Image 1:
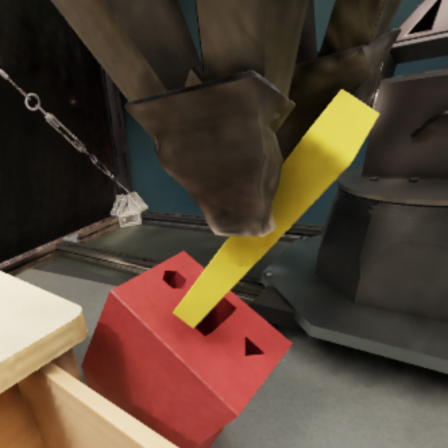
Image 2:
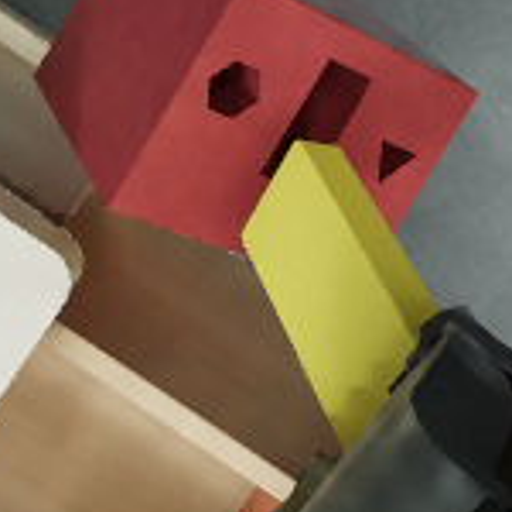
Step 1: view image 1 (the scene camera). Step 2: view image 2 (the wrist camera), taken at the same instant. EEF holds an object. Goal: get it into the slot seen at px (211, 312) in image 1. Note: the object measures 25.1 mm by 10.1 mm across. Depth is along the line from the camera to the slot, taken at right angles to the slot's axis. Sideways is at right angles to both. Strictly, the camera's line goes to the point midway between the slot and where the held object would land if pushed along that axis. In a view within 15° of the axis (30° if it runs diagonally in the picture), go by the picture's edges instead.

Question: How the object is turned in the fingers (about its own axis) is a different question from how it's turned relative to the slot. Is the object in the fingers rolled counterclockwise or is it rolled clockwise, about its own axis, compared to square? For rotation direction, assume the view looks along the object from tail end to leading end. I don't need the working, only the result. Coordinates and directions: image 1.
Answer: counterclockwise

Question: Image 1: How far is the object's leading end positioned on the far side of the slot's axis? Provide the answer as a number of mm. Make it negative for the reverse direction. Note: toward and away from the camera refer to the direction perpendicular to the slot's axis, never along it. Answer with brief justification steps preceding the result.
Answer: Image 1: leading end at (197, 301), slot at (211, 312)
Image 2: leading end at (287, 188), slot at (317, 126)
Let g be the gap along the axis, d the offset away from image 1's camera, and s the offset to the right in image 1
s ≈ -7.4 mm
In image 1 it looks 0.3 mm out along the axis: 0.77 g + 0.64 d + 0.02 s = 0.3
In image 2 it looks -12.5 mm across the axis (right is positive): 0.89 d + 0.45 s = -12.5
Solving: g = 9.1 mm, d = -10.3 mm
So: -10.3

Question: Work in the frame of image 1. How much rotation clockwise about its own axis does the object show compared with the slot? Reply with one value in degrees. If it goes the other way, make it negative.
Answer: -11

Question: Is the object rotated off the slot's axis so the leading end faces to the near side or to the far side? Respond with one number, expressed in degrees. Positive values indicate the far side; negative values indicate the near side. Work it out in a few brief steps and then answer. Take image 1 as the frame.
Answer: If it were straight, the object would be seen about 50° from end-on
It's seen about 38° from end-on
Its tail end leans 50 - 38 = 12° to the near side, so its leading end points to the far side
So: 12

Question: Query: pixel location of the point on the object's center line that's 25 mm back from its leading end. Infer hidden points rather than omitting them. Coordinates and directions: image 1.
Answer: (227, 264)

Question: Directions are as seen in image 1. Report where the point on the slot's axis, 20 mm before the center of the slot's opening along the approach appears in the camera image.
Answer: (236, 280)

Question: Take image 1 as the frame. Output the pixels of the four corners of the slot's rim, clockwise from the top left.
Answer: (182, 316), (216, 290), (237, 309), (205, 337)

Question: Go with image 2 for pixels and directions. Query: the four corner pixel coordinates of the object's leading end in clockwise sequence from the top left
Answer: (296, 136), (337, 142), (279, 237), (239, 234)

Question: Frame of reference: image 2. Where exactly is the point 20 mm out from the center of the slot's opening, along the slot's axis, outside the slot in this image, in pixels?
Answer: (365, 175)

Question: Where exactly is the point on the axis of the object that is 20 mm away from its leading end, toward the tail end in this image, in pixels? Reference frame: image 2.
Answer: (329, 265)

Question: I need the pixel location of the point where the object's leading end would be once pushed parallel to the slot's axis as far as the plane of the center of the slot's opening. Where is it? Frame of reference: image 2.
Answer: (268, 165)

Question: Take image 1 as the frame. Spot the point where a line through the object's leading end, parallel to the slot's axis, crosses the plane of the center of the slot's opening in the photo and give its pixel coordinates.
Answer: (187, 315)

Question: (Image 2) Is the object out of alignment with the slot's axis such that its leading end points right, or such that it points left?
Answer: right
